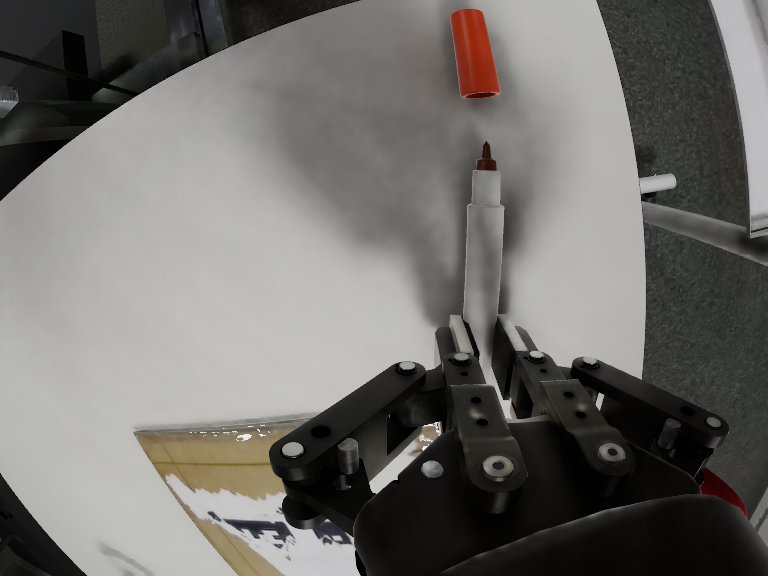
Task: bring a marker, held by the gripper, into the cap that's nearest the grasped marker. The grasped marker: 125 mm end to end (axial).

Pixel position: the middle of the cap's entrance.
[480, 95]
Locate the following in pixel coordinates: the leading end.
[486, 140]
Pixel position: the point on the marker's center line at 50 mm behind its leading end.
[483, 262]
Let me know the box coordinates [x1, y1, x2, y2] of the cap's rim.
[465, 92, 495, 98]
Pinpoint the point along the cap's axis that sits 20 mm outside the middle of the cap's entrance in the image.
[487, 143]
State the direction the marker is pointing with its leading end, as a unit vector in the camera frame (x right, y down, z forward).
[-0.02, -0.95, -0.30]
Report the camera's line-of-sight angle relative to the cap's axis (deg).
80 degrees
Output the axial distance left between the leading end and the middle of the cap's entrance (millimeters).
18.9 mm
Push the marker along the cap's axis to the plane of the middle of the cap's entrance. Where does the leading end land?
[480, 94]
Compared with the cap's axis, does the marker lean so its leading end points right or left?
Right
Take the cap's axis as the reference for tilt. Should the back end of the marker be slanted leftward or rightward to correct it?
It should be slanted rightward.
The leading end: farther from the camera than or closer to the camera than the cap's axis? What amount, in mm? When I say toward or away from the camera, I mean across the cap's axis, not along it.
Can't tell exactly from this view: somewhere between 7.0 mm closer and 4.0 mm farther. A closer look or another angle would help.
